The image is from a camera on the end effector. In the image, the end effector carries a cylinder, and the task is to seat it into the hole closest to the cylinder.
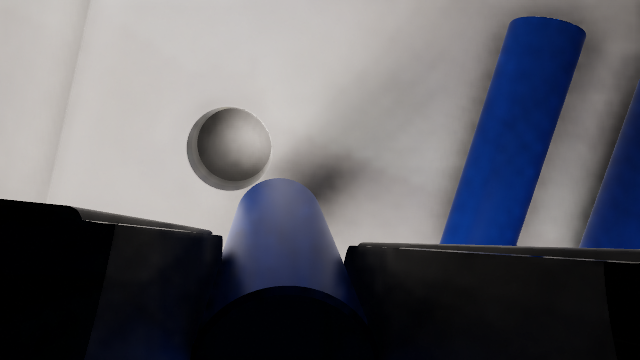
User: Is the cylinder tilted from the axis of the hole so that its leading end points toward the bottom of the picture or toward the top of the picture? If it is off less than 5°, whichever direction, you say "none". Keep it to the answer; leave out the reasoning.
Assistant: none
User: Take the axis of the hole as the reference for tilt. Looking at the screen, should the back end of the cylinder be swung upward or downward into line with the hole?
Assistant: upward
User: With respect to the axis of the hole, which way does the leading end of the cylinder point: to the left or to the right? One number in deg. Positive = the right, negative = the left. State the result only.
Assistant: 0
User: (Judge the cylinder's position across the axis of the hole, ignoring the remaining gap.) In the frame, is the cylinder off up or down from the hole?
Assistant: down
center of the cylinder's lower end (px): [278, 220]
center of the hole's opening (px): [229, 149]
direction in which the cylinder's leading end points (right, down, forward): [-0.10, -0.18, 0.98]
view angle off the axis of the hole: 7°
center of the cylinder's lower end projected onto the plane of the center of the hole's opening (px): [277, 207]
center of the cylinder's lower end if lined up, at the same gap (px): [224, 153]
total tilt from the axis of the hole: 2°
